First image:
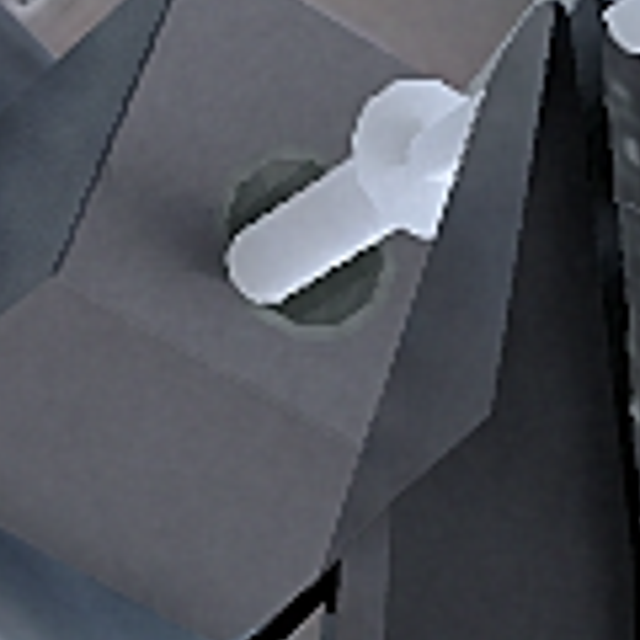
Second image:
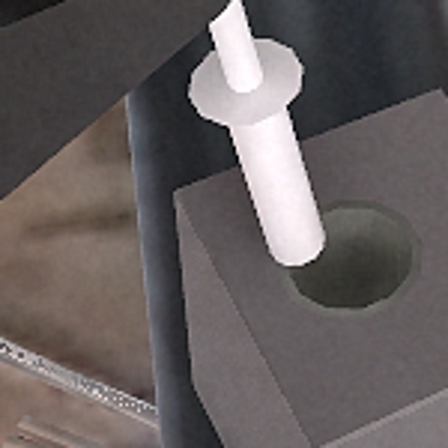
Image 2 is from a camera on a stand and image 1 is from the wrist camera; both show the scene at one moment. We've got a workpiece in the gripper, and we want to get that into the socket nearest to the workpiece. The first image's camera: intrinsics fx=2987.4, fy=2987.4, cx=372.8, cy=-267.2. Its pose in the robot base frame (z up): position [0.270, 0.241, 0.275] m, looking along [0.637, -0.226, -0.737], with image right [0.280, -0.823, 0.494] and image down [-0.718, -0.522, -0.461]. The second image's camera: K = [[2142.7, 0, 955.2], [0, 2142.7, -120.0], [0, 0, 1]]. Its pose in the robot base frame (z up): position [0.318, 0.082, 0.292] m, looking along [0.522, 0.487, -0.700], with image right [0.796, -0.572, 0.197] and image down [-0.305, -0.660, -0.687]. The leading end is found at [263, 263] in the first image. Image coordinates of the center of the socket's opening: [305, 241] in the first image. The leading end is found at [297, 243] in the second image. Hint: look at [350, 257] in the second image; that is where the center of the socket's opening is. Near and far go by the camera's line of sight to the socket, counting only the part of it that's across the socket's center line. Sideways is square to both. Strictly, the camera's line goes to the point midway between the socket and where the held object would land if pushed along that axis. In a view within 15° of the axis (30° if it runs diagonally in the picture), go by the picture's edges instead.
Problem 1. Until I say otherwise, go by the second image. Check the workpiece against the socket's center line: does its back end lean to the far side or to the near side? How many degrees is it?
0.0°
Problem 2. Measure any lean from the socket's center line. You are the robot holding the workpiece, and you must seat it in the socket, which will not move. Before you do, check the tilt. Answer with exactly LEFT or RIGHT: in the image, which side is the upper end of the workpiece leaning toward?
LEFT
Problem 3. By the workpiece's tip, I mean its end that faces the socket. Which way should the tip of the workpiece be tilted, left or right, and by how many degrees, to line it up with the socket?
Left, 8.6 degrees
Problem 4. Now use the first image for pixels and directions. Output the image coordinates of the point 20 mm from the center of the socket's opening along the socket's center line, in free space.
[470, 125]
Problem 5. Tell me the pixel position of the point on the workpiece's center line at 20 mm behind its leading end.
[396, 177]
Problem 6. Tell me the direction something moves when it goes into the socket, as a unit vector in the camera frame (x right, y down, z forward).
[-0.49, 0.46, 0.74]
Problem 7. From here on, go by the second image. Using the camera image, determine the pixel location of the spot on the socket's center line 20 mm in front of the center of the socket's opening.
[349, 124]
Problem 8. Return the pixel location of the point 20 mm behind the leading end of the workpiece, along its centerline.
[255, 110]
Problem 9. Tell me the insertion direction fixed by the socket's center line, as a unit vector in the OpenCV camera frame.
[-0.20, 0.69, 0.70]
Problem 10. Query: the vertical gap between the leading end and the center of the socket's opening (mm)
1.6
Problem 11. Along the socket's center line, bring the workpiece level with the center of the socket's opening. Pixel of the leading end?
[297, 252]
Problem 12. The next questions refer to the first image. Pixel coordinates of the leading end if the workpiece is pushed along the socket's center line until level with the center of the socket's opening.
[251, 272]
